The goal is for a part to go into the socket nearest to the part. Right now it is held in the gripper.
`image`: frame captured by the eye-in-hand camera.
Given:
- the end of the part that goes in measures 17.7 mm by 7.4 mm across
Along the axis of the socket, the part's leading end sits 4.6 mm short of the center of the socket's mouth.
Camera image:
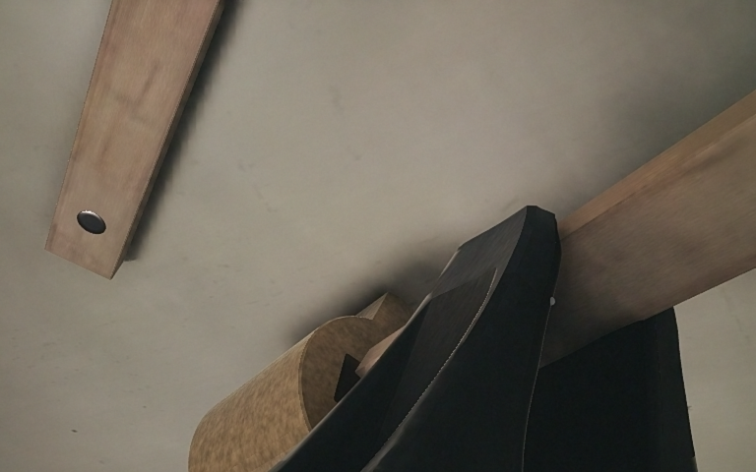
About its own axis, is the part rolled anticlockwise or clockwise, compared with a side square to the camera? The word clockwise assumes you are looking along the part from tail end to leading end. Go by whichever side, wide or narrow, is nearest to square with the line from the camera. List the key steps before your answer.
Across its leading end, its midline runs from [361, 360] to [422, 414]
Square to the camera, that would run from [372, 350] to [412, 424]
So it's rolled about 24° anticlockwise
=> Anticlockwise
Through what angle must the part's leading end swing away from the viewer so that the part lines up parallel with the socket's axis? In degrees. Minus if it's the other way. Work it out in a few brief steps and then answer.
If it were straight, the part would be seen about 48° from end-on
It's seen about 36° from end-on
Its tail end leans 48 - 36 = 12° toward the viewer, so its leading end points away from the viewer
=> -12
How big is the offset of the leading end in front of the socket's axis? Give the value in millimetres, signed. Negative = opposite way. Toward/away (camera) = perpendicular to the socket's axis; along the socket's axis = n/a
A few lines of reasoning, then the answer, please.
Leading end at [392, 387], socket at [381, 403]
Gap along the axis ≈ 4.6 mm
Pushed straight in, it lands at [378, 395]
Its miss has a component of 1.6 px away from the viewer
Scale that way ≈ 3.17 px/mm
Offset = 1.6 / 3.17 = 0.5 mm
=> -0.5
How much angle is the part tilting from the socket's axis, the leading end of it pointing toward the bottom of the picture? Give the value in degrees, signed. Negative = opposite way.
-1
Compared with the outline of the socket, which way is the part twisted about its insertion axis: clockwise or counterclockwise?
It's twisted clockwise.
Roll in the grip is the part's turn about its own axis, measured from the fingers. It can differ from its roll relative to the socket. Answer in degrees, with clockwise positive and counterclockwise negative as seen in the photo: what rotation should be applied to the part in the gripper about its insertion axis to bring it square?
-13°
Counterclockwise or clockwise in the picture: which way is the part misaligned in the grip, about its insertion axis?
clockwise
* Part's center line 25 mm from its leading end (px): [461, 348]
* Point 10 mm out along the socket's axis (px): [411, 385]
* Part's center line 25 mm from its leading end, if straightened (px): [475, 337]
